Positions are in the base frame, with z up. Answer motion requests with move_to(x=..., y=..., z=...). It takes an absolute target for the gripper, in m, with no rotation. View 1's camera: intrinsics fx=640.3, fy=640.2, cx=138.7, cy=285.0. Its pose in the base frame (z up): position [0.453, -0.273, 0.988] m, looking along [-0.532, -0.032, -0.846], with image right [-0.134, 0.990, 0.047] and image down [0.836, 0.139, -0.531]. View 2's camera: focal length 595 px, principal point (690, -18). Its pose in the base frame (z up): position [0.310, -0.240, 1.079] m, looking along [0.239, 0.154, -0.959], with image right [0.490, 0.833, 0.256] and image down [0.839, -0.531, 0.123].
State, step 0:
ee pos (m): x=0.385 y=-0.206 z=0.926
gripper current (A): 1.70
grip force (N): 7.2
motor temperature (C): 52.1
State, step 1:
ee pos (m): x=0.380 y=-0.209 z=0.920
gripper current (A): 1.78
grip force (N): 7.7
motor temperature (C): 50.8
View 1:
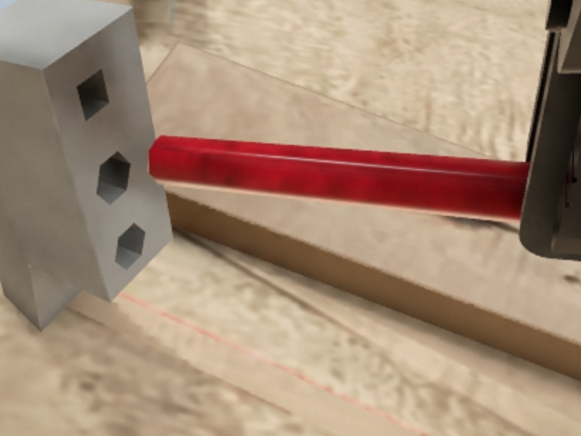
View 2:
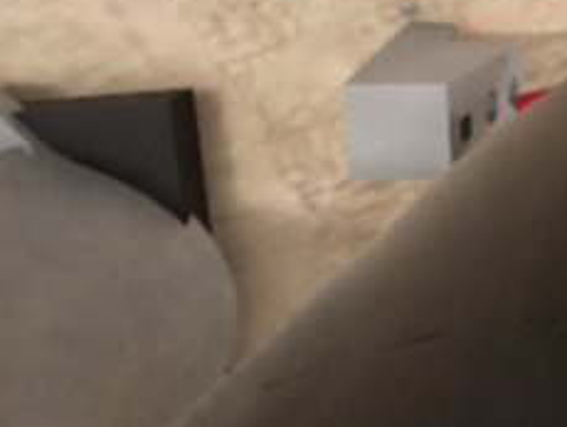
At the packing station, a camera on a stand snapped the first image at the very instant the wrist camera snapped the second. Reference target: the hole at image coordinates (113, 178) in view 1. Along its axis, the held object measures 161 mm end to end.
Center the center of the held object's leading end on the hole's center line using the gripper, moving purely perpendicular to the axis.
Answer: move_to(x=0.383, y=-0.208, z=0.913)
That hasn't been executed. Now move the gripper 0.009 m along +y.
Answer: move_to(x=0.380, y=-0.200, z=0.920)
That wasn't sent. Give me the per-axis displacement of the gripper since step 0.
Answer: x=-0.005 y=-0.003 z=-0.006
